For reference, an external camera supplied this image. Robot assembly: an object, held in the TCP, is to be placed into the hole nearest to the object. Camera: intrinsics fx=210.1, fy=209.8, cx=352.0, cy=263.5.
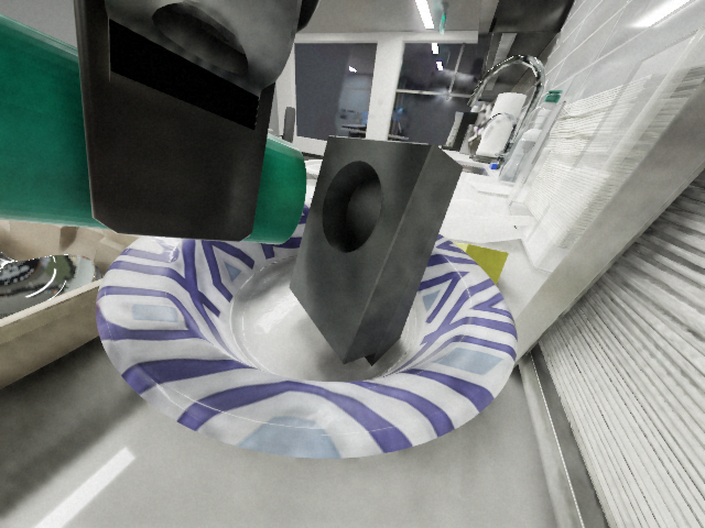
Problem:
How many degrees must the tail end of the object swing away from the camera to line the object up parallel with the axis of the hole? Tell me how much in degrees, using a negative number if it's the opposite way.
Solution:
1
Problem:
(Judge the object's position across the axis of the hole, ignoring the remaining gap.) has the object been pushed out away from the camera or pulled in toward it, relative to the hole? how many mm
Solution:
pushed out away from the camera, 4.0 mm
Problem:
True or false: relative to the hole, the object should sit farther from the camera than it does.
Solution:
False
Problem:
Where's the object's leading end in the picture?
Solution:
[282, 196]
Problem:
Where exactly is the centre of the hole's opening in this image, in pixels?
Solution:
[347, 208]
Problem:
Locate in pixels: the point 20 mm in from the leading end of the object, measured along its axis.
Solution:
[204, 176]
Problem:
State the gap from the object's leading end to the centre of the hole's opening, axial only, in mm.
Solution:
22.4
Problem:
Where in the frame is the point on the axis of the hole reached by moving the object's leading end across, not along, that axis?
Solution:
[288, 192]
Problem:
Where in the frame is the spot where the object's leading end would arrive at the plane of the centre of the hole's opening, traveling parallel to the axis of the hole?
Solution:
[339, 210]
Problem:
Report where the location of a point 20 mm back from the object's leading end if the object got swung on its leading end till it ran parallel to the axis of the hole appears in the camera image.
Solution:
[204, 177]
